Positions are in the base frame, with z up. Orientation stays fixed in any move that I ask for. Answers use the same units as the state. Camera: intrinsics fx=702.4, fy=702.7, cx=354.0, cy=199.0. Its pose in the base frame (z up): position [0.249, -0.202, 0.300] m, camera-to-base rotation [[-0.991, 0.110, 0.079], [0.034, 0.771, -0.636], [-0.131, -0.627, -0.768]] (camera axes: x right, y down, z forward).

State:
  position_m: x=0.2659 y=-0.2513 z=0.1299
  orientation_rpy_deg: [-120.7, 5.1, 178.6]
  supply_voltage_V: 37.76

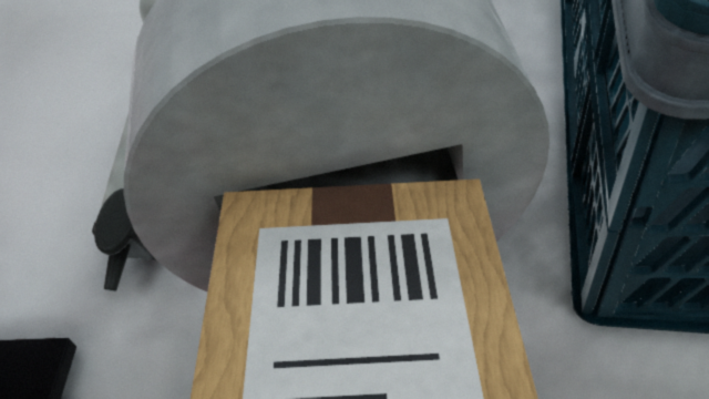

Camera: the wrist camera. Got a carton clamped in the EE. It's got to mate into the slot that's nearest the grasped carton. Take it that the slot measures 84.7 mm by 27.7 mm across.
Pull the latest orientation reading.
[-120.7, 5.1, 178.6]
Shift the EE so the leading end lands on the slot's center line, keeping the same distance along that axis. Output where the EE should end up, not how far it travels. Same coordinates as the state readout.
x=0.2678 y=-0.2511 z=0.1303
